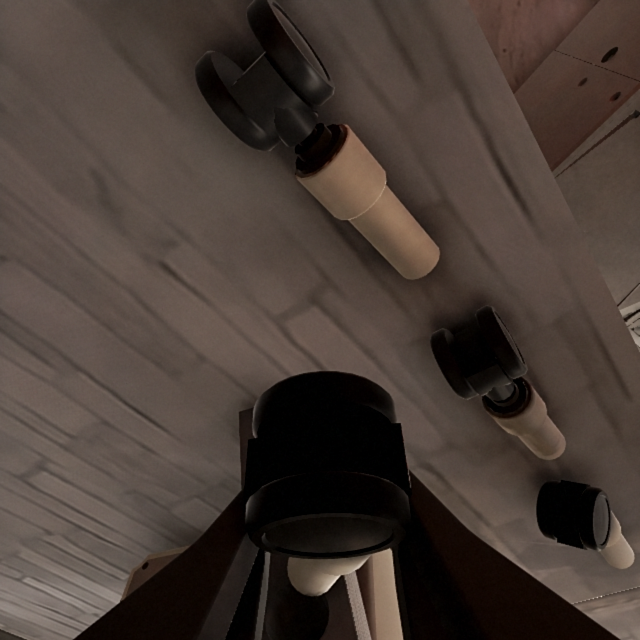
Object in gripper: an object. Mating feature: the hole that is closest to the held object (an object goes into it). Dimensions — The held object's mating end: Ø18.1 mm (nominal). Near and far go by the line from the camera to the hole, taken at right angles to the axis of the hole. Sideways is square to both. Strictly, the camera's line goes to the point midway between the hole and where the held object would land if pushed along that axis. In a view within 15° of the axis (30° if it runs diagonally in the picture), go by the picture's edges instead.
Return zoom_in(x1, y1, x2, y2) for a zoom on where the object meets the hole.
zoom_in(120, 350, 410, 640)
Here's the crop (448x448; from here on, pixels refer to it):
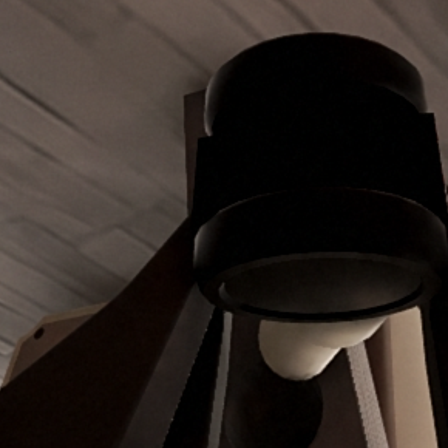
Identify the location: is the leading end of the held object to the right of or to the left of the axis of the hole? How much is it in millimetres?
10.3 mm right
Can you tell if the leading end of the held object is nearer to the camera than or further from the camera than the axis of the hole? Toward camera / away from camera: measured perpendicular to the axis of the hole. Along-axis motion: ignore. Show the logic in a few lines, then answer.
Leading end at (296, 337), hole at (273, 409)
Gap along the axis ≈ 4.0 mm
Pushed straight in, it lands at (300, 346)
Its miss has a component of 35.7 px further from the camera
Scale that way ≈ 4.82 px/mm
Offset = 35.7 / 4.82 = 7.4 mm
=> Further
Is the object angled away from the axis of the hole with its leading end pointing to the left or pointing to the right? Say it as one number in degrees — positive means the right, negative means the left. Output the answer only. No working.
-12
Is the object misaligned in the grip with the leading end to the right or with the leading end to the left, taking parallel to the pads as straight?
Left
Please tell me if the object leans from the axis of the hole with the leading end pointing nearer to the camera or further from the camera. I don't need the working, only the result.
Further
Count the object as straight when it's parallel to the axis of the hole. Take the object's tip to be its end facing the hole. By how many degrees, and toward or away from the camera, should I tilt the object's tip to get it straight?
24 degrees, toward the camera.
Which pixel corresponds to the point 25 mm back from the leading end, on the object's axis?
(317, 302)
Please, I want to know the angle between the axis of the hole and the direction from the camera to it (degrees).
27
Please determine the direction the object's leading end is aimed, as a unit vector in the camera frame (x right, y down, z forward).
[-0.17, 0.64, 0.75]
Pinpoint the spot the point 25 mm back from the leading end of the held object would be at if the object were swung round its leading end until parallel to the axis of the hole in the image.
(264, 270)
